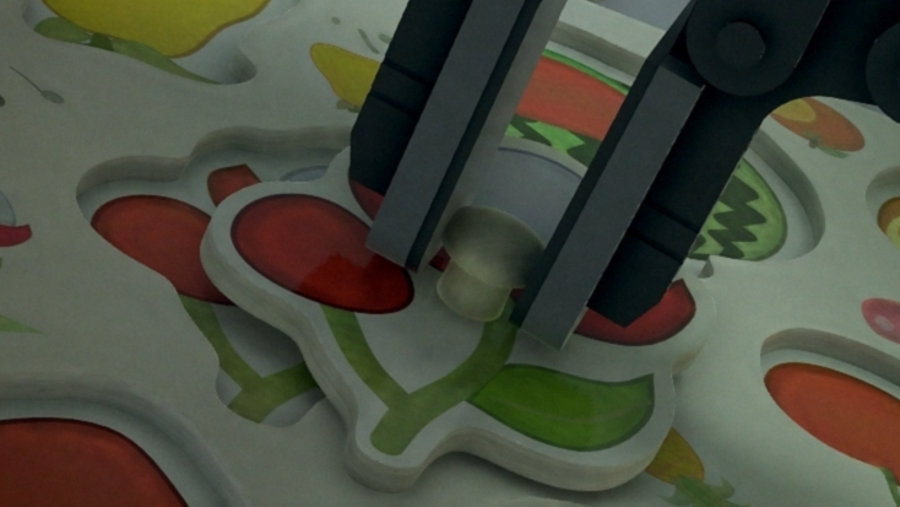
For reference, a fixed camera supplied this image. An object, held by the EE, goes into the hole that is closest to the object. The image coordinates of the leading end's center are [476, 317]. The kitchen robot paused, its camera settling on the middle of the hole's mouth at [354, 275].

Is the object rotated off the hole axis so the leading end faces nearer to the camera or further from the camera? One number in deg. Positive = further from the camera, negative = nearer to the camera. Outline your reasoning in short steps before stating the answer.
If it were straight, the object would be seen about 62° from end-on
It's seen about 58° from end-on
Its tail end leans 62 - 58 = 4° nearer to the camera, so its leading end points further from the camera
Answer: 4

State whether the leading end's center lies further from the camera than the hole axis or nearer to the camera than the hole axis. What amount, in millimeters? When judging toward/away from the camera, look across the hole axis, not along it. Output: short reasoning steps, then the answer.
Leading end at [476, 317], hole at [354, 275]
Gap along the axis ≈ 3.6 mm
Pushed straight in, it lands at [464, 342]
Its miss has a component of 11.9 px nearer to the camera
Scale that way ≈ 4.07 px/mm
Offset = 11.9 / 4.07 = 2.9 mm
Answer: Nearer, 2.9 mm

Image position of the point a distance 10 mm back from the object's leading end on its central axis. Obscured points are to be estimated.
[510, 251]

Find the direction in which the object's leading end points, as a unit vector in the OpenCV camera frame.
[-0.38, 0.79, 0.49]

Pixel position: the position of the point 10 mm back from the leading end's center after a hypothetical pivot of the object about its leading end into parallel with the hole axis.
[511, 248]

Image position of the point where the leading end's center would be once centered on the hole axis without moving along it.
[366, 250]
